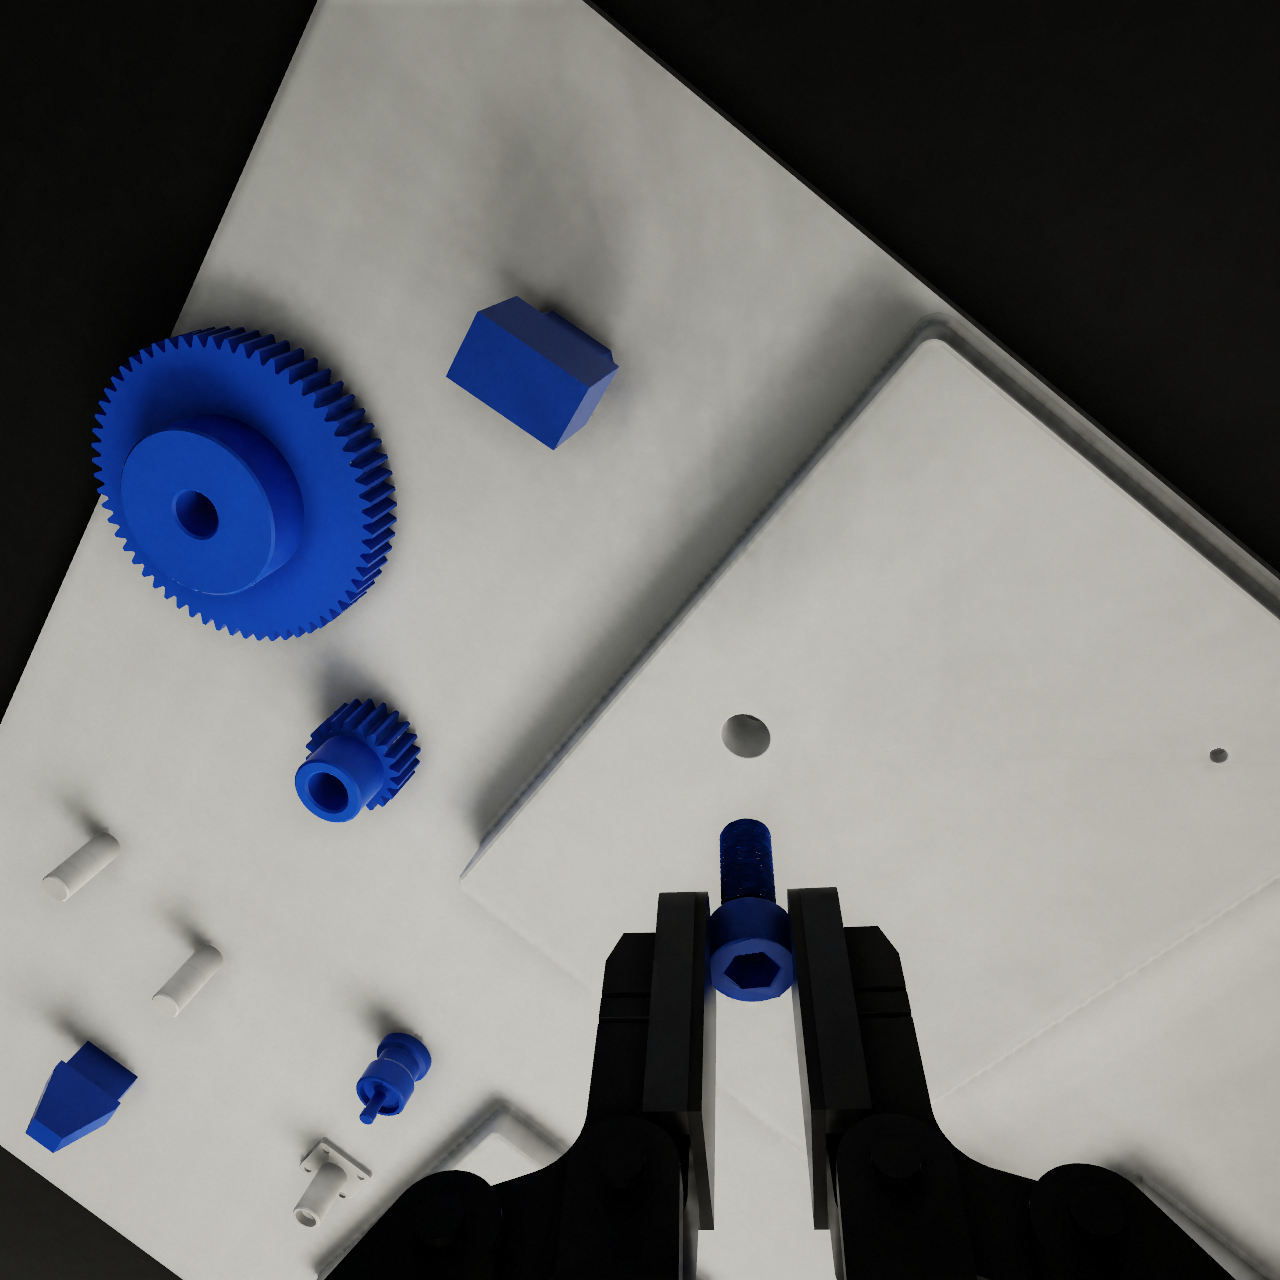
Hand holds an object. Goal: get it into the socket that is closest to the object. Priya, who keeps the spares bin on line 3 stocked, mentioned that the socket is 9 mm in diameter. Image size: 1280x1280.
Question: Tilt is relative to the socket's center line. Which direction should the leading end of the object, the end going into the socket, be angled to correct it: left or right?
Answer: right
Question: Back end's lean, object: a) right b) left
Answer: a
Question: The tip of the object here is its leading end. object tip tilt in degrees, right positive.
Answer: -14
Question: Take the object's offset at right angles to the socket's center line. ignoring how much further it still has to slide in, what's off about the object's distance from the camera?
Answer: it's too close
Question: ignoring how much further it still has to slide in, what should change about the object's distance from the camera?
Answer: make it farther
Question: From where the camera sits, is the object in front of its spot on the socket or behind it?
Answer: in front
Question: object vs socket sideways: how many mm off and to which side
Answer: 5.7 mm, right
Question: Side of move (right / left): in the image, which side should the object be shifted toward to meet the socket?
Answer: Left
